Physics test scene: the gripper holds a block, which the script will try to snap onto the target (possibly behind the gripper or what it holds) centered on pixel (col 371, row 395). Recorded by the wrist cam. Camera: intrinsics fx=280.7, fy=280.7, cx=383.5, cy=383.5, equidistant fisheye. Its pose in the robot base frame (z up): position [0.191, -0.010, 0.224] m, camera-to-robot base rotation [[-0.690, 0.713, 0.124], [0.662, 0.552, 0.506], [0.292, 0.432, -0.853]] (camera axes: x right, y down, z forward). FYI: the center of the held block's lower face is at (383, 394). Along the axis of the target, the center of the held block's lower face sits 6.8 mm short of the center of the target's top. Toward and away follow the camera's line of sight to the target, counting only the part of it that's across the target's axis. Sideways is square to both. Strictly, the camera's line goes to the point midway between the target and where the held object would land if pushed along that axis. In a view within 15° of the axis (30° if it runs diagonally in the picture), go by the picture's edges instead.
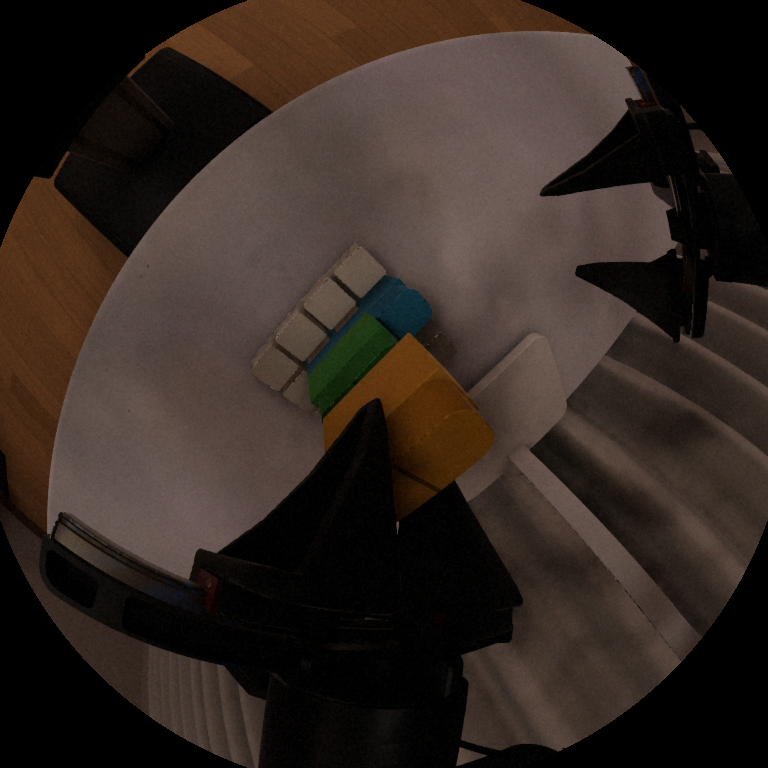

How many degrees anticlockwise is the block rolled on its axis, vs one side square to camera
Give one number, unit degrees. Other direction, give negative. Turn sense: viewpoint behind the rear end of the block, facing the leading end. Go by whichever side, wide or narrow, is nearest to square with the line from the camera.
26

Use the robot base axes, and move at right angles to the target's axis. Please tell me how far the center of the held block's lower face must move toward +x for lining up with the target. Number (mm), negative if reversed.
6.0

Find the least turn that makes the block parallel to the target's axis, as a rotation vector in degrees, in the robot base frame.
[-2, -5, 0]

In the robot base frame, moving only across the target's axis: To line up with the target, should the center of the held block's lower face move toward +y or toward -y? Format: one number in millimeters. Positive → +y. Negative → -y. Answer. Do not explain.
-0.6

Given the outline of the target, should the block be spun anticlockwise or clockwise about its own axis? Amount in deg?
1° clockwise

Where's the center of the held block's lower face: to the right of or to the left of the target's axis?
right

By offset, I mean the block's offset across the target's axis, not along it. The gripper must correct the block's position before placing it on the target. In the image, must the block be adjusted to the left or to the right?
To the left

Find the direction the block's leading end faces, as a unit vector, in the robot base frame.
[-0.09, 0.03, -0.99]

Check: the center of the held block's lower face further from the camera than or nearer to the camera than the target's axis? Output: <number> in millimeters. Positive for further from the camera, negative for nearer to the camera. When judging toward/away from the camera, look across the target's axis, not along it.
-1.3

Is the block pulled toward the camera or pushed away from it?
pulled

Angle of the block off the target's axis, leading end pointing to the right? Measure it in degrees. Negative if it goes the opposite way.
6

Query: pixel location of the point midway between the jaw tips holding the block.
(401, 418)

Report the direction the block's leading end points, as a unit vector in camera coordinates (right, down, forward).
[-0.20, -0.48, 0.85]

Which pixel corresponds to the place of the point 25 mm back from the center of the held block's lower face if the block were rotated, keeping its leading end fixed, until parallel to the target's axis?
(400, 421)

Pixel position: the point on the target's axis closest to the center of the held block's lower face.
(374, 402)

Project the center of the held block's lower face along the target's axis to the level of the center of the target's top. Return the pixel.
(380, 388)
